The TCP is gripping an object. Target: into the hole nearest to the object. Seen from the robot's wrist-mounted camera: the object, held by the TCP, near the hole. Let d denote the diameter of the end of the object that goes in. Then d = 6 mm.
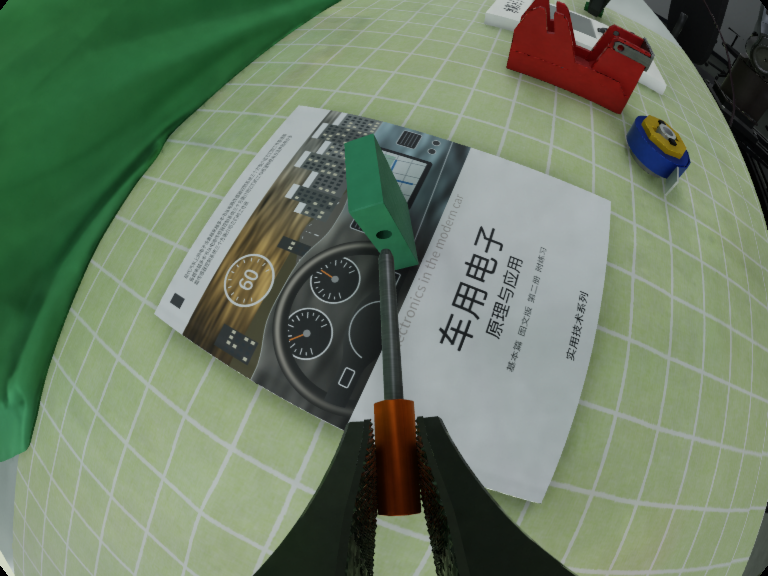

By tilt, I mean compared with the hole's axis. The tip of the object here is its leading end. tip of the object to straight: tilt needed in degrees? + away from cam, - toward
-11°
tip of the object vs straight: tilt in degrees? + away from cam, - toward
+11°
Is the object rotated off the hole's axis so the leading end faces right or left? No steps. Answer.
Right
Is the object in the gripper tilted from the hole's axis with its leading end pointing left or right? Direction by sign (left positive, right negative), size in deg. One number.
-3
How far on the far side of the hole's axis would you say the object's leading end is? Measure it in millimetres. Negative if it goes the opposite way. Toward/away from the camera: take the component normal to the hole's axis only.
-1.7
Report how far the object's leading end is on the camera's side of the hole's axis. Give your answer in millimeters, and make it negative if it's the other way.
1.7
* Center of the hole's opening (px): [384, 234]
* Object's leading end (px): [385, 251]
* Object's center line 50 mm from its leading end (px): [392, 373]
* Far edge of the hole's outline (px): [384, 238]
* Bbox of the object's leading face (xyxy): [379, 247, 391, 255]
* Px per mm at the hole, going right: 2.4
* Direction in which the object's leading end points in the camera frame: [-0.04, -0.83, 0.56]
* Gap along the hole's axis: 9.1 mm
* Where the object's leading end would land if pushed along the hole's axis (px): [383, 232]
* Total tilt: 12°
